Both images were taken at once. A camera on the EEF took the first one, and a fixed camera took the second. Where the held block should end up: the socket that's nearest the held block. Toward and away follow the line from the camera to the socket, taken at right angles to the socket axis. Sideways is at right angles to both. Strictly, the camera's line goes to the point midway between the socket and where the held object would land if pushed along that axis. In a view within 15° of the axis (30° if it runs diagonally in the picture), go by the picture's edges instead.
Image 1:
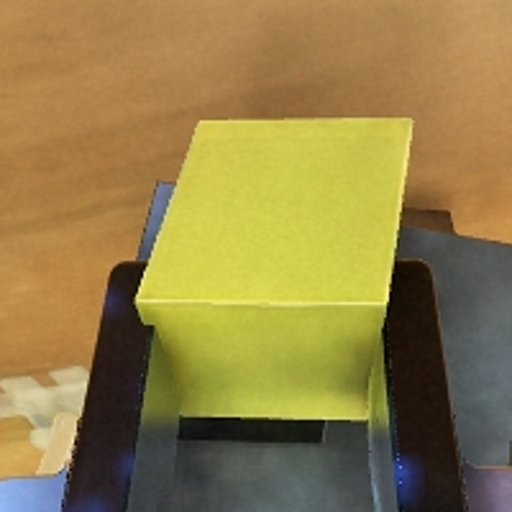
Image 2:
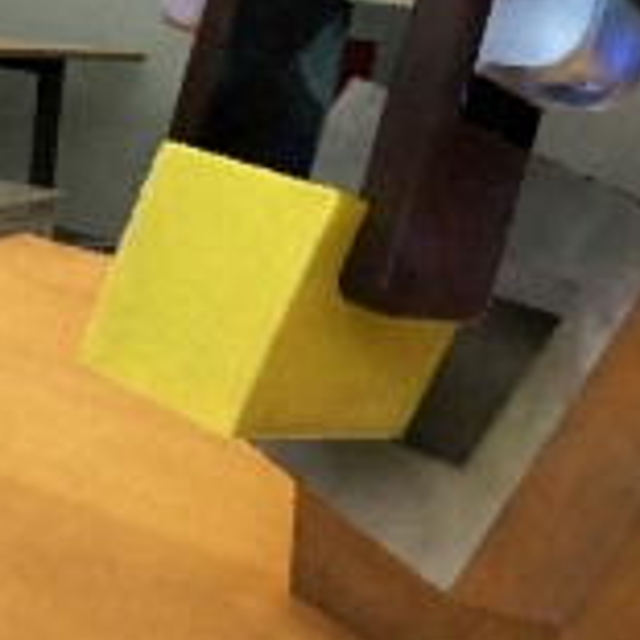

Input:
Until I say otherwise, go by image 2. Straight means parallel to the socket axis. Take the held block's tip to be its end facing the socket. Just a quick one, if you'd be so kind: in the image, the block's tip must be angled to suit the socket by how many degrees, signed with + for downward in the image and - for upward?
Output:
+15°
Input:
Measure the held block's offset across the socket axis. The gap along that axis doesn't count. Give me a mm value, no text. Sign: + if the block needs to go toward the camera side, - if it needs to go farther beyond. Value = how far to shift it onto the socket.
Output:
6
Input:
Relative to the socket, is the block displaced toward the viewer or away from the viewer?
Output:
Away from the viewer
